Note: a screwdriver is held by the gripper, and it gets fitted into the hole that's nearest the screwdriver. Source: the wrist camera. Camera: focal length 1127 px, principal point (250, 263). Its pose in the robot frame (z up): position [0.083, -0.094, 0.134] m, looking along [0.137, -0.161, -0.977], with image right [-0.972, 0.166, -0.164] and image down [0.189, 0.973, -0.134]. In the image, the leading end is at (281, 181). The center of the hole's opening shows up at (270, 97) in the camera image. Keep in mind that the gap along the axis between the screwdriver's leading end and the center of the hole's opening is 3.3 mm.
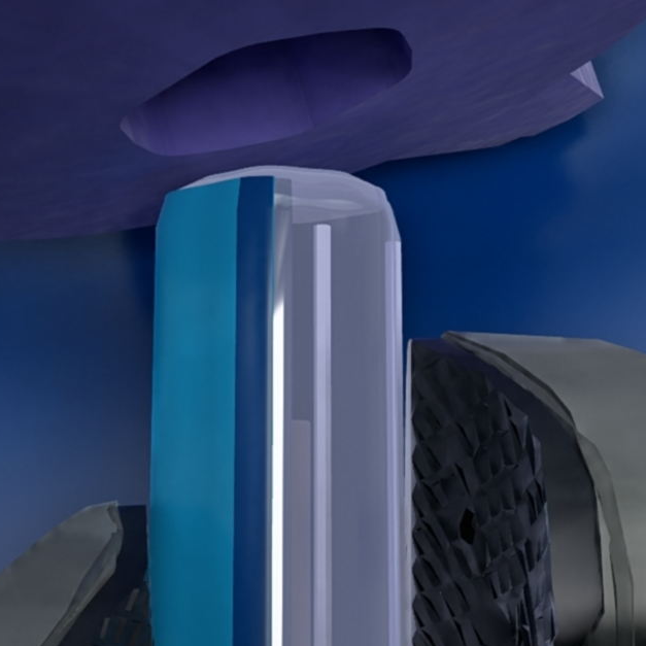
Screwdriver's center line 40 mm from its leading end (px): (279, 627)
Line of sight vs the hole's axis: 72 degrees
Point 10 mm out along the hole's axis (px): (305, 214)
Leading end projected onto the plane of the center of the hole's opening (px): (271, 148)
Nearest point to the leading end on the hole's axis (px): (281, 135)
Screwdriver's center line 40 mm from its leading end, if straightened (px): (407, 612)

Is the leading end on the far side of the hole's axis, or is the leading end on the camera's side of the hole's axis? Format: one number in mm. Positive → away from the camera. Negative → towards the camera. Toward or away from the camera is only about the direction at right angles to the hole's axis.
14.9

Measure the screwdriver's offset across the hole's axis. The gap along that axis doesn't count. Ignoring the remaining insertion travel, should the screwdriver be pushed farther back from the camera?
No.

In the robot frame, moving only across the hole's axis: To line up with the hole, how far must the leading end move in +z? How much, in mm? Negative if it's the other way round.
14.8

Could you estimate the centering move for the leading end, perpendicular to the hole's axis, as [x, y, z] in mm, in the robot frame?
[-2.2, -0.2, 14.8]

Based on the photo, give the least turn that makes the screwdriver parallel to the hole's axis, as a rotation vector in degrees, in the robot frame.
[-1, 0, 16]

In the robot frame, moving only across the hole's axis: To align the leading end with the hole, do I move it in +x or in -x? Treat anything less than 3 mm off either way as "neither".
neither

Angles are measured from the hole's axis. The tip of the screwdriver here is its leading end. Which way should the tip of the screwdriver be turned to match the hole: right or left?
Left

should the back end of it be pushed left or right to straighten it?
right

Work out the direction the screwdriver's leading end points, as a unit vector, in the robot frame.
[-0.17, -0.98, -0.02]
